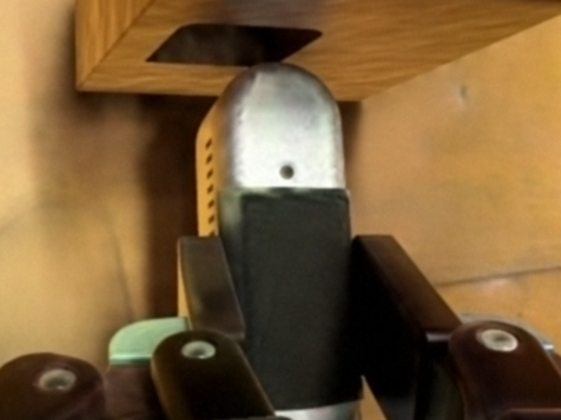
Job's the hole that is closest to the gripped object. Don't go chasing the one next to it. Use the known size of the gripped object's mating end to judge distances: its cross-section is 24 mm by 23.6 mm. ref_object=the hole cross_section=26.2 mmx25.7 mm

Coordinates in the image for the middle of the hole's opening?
(231, 47)

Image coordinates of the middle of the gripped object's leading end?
(263, 78)

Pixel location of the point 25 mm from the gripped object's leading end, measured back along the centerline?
(270, 204)

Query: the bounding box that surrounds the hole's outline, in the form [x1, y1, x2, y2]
[142, 21, 331, 68]

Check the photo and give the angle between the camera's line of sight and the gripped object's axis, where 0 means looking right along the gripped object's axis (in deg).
72

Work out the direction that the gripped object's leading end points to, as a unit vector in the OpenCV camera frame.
[-0.03, -0.98, 0.18]

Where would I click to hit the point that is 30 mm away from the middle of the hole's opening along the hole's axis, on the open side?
(236, 215)

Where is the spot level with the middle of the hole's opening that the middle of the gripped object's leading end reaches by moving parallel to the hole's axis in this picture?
(262, 67)

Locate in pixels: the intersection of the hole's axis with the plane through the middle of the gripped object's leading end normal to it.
(232, 58)

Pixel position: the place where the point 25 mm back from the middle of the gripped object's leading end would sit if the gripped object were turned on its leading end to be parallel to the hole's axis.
(267, 206)

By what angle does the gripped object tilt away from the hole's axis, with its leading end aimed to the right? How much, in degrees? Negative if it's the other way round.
-1

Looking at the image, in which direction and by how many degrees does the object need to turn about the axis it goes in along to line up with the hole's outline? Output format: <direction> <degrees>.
clockwise 8

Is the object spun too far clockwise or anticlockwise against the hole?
anticlockwise

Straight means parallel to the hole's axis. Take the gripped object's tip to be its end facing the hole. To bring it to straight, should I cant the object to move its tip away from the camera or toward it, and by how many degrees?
Tip toward the camera, 5°

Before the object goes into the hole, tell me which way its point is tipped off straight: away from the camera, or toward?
Away

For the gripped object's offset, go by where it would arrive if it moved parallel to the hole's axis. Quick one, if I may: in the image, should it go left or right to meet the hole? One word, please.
left

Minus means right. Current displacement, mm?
-5.6 mm

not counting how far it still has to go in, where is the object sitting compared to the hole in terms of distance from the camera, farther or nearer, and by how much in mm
farther, 16.1 mm

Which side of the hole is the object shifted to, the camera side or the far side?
The far side, 16.1 mm.

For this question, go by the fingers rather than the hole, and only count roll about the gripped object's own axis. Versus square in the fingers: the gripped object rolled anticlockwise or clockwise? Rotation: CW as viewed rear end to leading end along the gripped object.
Clockwise
